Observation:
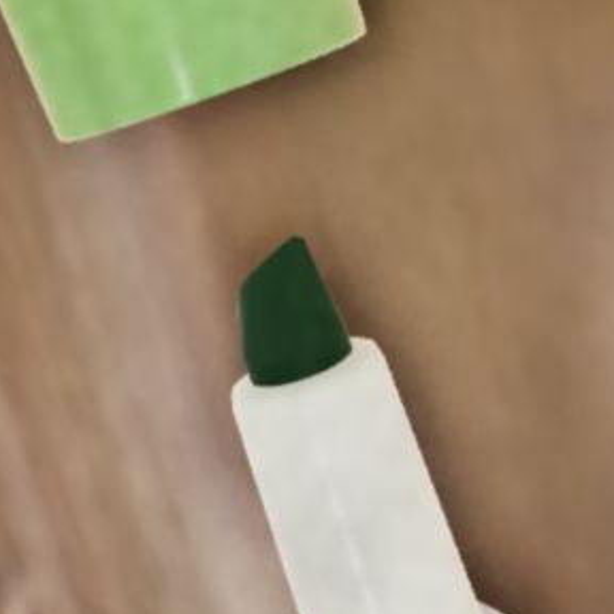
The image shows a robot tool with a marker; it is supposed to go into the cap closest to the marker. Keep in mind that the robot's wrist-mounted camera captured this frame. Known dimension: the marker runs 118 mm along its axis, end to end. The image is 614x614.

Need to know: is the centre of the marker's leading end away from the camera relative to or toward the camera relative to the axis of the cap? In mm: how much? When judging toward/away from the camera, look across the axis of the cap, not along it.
Can't tell exactly from this view: probably between 5.0 mm toward and 6.0 mm away. I'd look again from closer, or from another side.
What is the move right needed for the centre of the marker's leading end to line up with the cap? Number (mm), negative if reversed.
-0.2
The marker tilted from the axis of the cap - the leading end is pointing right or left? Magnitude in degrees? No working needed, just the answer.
right, 1°
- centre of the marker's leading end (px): (273, 239)
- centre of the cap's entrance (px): (213, 87)
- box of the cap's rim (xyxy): [81, 40, 345, 135]
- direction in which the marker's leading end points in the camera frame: [-0.31, -0.92, -0.24]
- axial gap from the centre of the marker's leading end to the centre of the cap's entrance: 7.7 mm
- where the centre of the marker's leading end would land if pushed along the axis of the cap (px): (217, 87)
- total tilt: 1°
